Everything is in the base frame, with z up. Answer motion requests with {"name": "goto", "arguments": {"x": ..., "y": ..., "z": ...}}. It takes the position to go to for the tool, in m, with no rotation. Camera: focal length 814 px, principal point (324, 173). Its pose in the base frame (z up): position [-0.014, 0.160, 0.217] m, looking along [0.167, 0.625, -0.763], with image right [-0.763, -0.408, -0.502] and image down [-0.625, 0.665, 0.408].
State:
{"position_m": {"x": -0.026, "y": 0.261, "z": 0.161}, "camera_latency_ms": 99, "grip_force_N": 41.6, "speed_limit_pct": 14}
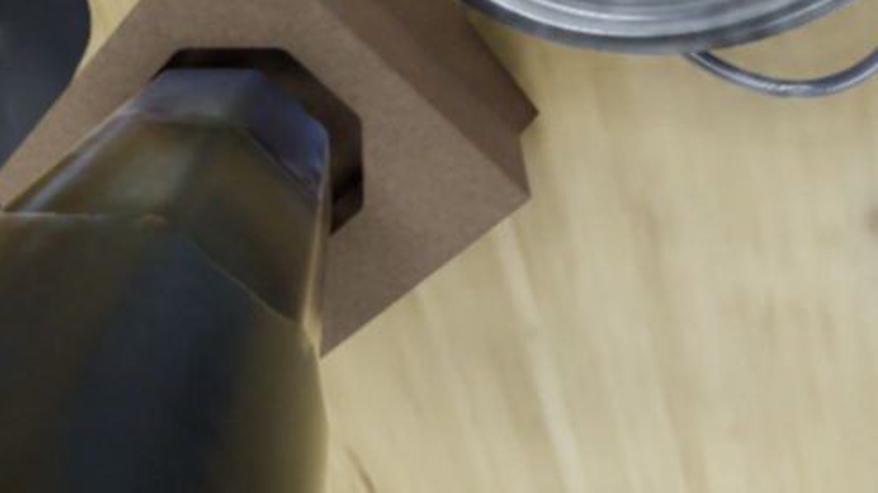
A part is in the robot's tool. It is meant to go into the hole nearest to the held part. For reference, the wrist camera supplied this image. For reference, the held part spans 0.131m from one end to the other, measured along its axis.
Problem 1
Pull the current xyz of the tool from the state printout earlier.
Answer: {"x": -0.026, "y": 0.261, "z": 0.161}
